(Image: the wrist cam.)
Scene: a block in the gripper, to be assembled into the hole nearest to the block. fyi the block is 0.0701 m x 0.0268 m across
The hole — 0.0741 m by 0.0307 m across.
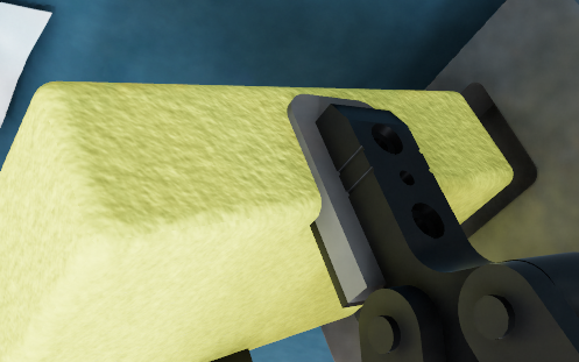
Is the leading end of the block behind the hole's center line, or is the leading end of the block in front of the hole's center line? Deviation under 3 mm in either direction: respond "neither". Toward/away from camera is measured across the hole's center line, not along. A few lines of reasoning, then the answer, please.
Leading end at (402, 211), hole at (414, 211)
Gap along the axis ≈ 3.9 mm
Pushed straight in, it lands at (412, 210)
Its miss has a component of 2.2 px away from the viewer
Scale that way ≈ 2.76 px/mm
Offset = 2.2 / 2.76 = 0.8 mm
=> neither
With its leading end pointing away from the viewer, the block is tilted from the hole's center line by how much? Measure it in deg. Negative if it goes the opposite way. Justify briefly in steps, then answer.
Leading end at (402, 211)
50 mm back along its center line: (248, 240)
If it were straight, that would be at (240, 217)
The difference has a component of 6.6 px toward the viewer
At about 2.65 px/mm, that's 6.6 / 2.65 = 2.5 mm
Its back end leans asin(2.5 / 50) = 3° that way, so its leading end points away from the viewer
=> 3
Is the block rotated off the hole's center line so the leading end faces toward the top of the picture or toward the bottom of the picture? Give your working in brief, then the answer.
Leading end at (402, 211)
50 mm back along its center line: (248, 240)
If it were straight, that would be at (240, 217)
The difference has a component of 23.6 px toward the bottom of the picture
At about 4.81 px/mm, that's 23.6 / 4.81 = 4.9 mm
Its back end leans asin(4.9 / 50) = 6° that way, so its leading end points toward the top of the picture
=> up
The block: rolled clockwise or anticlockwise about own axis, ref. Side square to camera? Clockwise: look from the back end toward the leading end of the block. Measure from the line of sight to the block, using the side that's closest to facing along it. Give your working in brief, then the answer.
Across its leading end, its midline runs from (379, 171) to (427, 253)
Square to the camera, that would run from (393, 163) to (412, 260)
So it's rolled about 25° anticlockwise
=> anticlockwise
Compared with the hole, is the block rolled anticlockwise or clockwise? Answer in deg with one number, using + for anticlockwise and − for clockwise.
-1
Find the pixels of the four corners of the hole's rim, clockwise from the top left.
(476, 76), (542, 175), (360, 329), (321, 237)
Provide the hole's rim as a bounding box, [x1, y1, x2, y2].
[321, 76, 542, 329]
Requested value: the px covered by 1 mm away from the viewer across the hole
2.8
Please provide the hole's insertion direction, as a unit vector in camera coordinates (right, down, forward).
[0.72, 0.06, 0.69]
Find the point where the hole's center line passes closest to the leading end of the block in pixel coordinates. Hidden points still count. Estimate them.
(404, 212)
